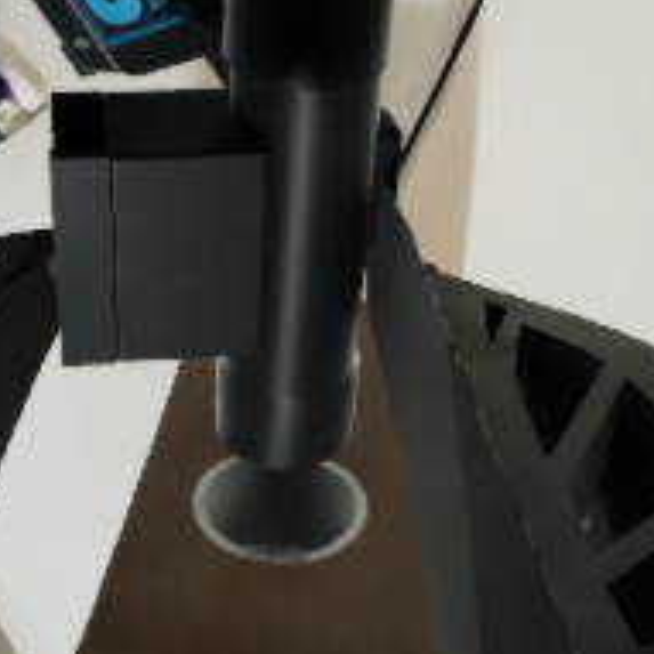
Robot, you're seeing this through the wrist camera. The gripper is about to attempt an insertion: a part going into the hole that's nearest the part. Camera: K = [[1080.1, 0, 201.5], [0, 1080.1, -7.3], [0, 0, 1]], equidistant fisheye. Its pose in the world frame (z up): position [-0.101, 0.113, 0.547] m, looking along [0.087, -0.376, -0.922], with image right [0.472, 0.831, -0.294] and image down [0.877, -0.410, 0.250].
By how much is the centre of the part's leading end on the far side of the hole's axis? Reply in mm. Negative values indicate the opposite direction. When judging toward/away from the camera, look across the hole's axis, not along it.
-4.3
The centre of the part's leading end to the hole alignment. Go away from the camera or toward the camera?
away
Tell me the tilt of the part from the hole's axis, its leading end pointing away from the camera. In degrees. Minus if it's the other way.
3.9
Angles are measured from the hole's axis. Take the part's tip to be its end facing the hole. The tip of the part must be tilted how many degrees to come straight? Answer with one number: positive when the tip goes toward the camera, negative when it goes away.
+3.9°
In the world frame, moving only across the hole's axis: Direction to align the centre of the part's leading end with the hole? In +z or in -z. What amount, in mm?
4.3 mm -z
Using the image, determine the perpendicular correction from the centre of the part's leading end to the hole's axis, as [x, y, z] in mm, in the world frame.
[-0.3, -0.4, -4.3]
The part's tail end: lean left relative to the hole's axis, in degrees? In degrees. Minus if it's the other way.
0.1
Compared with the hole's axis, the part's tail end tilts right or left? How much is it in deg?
0.1° left
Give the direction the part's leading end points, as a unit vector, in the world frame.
[0.85, -0.52, -0.07]
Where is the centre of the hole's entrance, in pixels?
(280, 502)
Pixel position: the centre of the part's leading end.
(283, 428)
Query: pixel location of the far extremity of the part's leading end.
(286, 385)
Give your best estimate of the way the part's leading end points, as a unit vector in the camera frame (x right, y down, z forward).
[-0.01, 0.94, 0.33]
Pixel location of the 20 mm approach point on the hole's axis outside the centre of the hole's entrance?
(288, 391)
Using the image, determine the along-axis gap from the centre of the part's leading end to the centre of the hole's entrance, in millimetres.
17.1
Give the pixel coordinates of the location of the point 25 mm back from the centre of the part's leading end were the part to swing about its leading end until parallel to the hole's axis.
(295, 261)
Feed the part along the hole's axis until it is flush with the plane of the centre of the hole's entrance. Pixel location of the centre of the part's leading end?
(276, 523)
